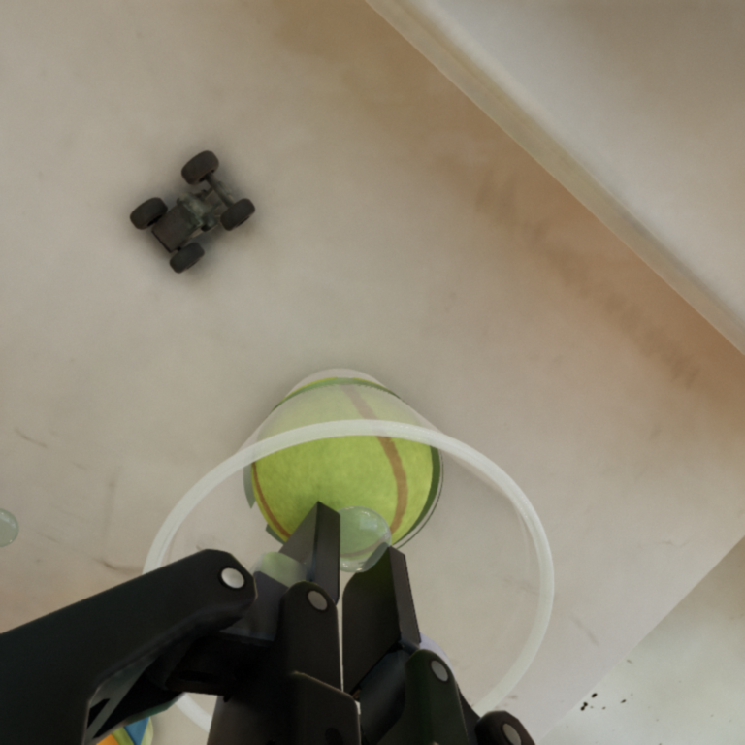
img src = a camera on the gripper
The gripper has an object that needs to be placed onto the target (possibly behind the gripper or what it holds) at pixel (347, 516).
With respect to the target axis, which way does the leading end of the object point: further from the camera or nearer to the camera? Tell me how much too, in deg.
2 deg further
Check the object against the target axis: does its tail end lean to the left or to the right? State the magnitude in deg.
2 deg left
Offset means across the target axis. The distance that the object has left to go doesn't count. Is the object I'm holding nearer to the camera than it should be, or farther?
It's farther than it should be.
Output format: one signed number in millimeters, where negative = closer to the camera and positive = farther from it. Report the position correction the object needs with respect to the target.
-2.2
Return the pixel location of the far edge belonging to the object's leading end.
(357,562)
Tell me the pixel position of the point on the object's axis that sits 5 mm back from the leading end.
(355,543)
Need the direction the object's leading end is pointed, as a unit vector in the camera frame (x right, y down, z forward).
[-0.06, -0.27, 0.96]
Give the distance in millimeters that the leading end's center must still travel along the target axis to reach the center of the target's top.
5.9 mm
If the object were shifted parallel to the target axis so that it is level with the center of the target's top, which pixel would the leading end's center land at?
(353,522)
